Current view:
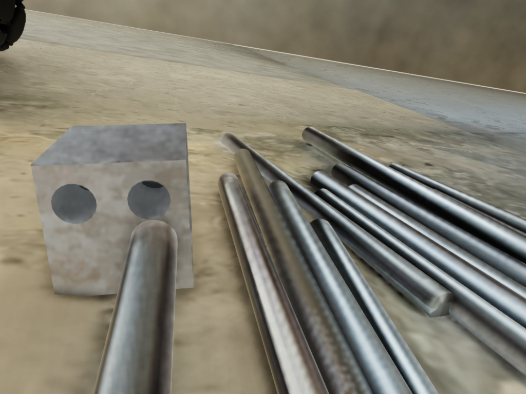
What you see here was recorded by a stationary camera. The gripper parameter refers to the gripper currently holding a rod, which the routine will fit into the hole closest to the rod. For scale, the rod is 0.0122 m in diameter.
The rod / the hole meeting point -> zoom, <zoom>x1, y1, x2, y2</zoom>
<zoom>70, 150, 250, 330</zoom>
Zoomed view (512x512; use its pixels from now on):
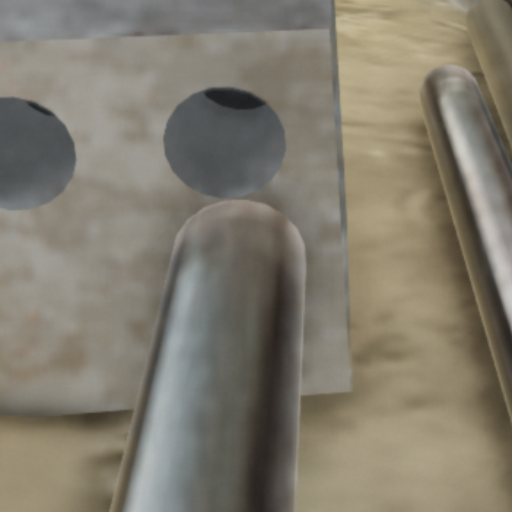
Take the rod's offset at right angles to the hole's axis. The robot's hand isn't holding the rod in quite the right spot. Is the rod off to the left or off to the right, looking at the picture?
It's off to the right.
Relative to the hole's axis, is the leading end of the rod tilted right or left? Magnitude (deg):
0 degrees
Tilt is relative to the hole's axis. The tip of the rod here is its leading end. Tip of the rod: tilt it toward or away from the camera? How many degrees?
Away, 2°
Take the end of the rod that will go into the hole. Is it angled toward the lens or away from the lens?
Toward the lens
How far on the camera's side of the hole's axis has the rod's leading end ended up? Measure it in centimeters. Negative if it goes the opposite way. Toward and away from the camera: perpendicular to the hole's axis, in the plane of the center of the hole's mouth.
-0.2
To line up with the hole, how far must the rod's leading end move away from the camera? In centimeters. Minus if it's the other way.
-0.2
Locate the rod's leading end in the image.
(240, 253)
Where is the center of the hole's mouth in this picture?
(225, 143)
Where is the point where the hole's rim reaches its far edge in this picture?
(216, 197)
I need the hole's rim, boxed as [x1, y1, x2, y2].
[163, 87, 285, 198]
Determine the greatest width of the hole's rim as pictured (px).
122 px
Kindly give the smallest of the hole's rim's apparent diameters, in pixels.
110 px
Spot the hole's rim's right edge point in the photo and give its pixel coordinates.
(285, 152)
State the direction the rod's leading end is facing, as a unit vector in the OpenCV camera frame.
[-0.15, -0.39, 0.91]
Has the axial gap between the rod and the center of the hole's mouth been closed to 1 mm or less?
no
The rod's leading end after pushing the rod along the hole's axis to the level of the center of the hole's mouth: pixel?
(253, 162)
